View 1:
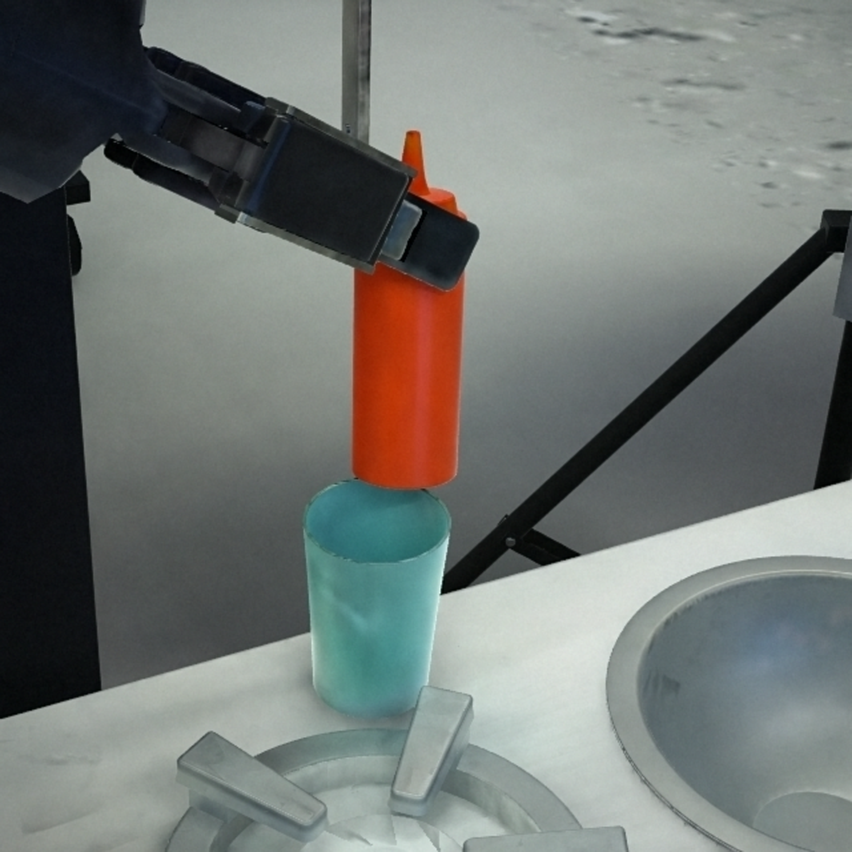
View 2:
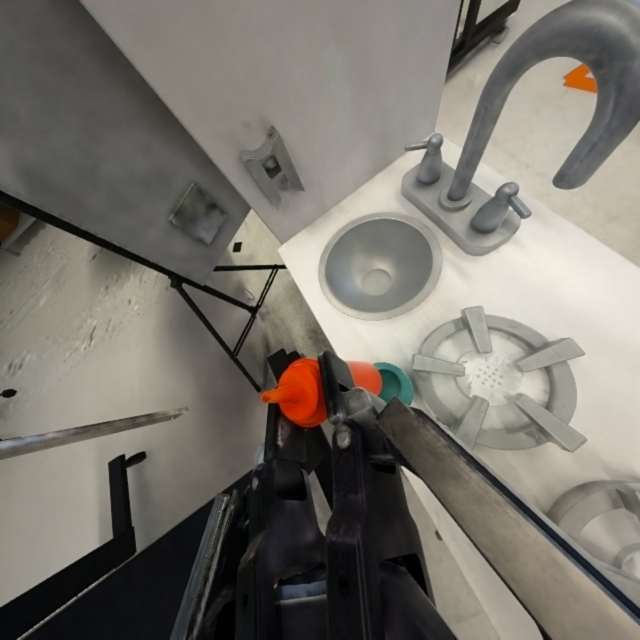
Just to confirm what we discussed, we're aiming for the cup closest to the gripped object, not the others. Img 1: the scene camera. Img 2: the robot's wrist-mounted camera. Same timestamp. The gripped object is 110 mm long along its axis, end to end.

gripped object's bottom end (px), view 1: [404, 472]
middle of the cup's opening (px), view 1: [377, 519]
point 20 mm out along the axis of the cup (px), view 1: [379, 467]
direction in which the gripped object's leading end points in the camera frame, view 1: [-0.03, 0.95, 0.31]
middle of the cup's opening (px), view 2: [383, 389]
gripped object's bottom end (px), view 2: [362, 380]
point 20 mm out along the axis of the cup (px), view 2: [383, 391]
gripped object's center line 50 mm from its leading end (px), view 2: [335, 385]
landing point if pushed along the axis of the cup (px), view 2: [363, 380]
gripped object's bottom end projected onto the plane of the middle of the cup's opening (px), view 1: [403, 489]
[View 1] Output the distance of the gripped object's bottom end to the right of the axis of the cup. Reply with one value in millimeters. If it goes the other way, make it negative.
+8.1
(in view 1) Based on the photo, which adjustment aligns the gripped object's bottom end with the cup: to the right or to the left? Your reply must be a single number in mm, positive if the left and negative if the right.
+8.1
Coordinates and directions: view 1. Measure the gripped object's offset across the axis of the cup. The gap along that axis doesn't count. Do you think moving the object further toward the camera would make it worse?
No
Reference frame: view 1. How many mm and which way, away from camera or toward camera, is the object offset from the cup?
16.7 mm away from the camera.
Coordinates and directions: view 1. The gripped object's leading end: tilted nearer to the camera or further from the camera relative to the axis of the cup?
nearer
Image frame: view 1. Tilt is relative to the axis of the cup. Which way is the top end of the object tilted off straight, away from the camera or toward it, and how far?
Away from the camera, 15 degrees
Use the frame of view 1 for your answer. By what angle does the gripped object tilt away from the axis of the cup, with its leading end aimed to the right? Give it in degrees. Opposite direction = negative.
+1
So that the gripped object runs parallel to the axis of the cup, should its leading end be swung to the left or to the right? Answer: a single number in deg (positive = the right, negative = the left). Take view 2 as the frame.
-15
